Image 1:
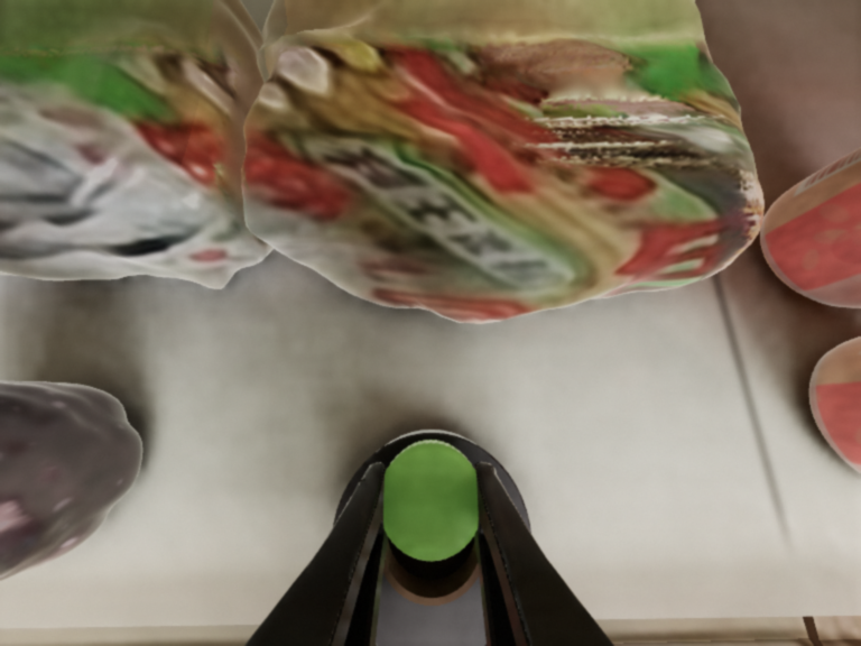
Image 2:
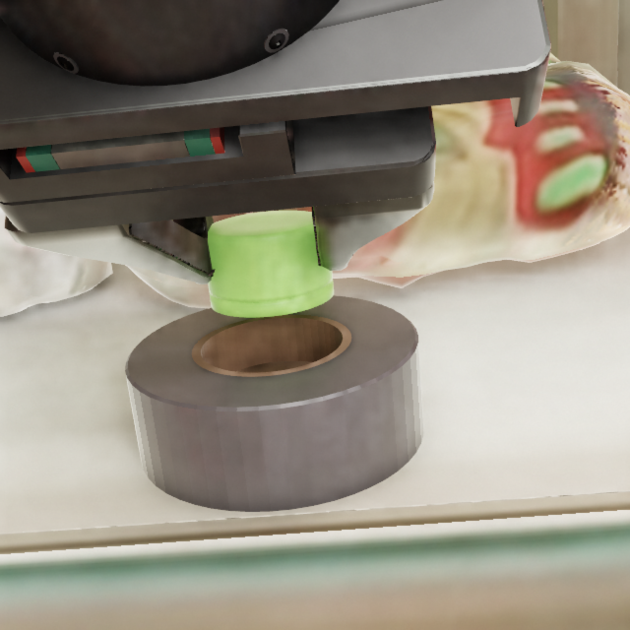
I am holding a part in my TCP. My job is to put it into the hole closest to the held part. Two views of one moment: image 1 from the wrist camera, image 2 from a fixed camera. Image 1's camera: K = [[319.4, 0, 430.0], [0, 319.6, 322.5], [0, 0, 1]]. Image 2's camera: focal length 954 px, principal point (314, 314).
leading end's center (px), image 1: (430, 487)
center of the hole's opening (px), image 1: (431, 539)
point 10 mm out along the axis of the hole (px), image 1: (432, 551)
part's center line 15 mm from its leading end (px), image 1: (430, 497)
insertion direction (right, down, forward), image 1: [-0.01, 0.27, 0.96]
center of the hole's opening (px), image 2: (271, 343)
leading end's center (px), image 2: (272, 299)
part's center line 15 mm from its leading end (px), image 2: (265, 238)
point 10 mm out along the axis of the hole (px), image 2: (266, 301)
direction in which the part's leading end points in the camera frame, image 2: [0.10, 0.95, 0.30]
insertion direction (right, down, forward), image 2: [0.09, 0.93, 0.35]
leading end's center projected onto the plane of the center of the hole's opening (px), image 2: (274, 318)
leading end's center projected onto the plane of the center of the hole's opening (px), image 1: (430, 484)
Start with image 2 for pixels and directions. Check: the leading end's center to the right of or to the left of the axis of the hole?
right
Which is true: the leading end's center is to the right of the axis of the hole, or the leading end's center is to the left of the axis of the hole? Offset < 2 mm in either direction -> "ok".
ok
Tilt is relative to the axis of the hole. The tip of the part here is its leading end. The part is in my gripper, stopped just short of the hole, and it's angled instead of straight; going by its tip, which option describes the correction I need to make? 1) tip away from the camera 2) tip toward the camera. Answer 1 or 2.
1
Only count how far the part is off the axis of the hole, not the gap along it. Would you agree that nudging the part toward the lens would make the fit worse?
No
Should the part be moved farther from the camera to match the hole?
No
